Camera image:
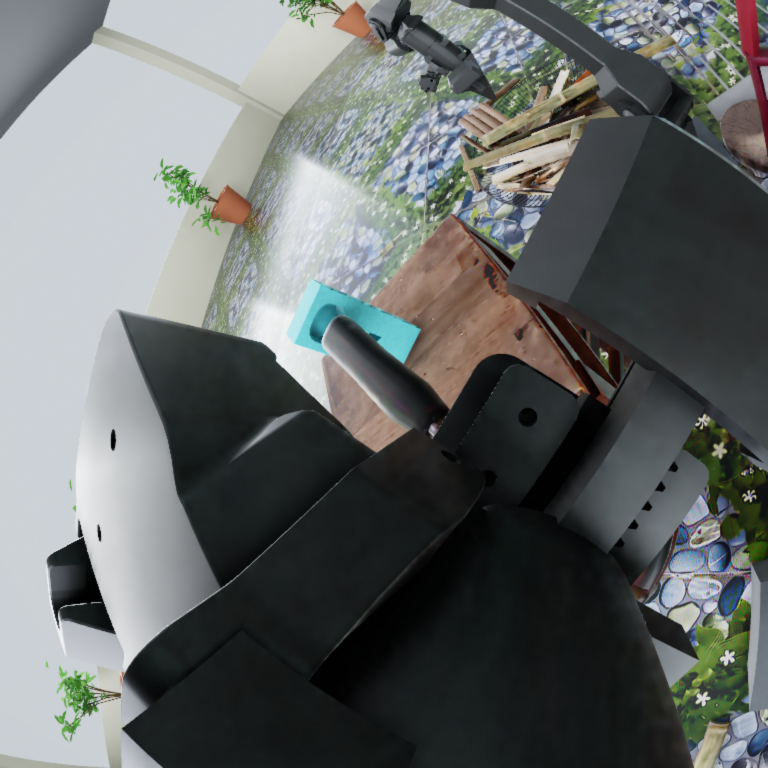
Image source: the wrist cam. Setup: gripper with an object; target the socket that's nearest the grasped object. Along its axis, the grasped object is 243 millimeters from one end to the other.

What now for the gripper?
Move the object 2.6 mm to the left and 3.0 mm toward the top of the picture. Then slide it straight in.
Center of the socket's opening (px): (327, 324)
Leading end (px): (337, 333)
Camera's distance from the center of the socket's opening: 29.1 cm
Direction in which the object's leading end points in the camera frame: [-0.46, -0.45, 0.77]
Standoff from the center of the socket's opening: 14.1 mm
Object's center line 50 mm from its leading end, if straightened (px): (368, 359)
